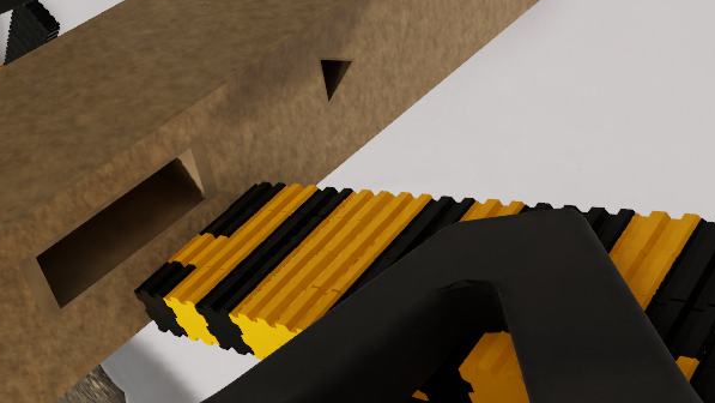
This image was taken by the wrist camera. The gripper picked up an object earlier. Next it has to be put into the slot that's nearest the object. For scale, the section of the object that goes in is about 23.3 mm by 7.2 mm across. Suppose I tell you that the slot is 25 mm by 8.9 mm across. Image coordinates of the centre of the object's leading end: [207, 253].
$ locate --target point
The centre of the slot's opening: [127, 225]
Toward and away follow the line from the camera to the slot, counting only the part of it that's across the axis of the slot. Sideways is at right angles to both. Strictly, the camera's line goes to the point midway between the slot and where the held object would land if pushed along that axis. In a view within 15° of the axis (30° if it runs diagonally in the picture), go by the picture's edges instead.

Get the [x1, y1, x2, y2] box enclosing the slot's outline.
[35, 147, 206, 309]

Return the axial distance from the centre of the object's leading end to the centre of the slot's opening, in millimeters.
7

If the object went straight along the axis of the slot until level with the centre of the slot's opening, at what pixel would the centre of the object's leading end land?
[175, 236]

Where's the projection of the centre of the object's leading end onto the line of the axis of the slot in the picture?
[160, 243]

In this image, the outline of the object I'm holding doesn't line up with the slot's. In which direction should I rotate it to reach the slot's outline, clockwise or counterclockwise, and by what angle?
Clockwise, 1.6°.

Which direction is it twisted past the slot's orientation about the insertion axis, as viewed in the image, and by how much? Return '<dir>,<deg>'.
counterclockwise,1.6

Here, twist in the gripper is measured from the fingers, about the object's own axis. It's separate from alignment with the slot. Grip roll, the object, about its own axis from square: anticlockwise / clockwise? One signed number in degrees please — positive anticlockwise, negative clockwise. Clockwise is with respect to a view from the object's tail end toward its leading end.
+1.9

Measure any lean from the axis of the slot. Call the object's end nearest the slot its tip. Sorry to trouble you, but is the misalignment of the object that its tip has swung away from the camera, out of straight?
Yes

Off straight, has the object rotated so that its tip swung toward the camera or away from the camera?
Away from the camera

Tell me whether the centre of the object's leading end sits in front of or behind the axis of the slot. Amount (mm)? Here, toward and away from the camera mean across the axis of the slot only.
9 mm behind

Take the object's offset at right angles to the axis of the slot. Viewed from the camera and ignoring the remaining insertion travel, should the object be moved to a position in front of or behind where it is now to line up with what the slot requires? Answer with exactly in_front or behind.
in_front

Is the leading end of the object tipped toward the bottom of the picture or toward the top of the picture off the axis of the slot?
Down

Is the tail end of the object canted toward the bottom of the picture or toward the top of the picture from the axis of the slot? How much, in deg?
10.7° up
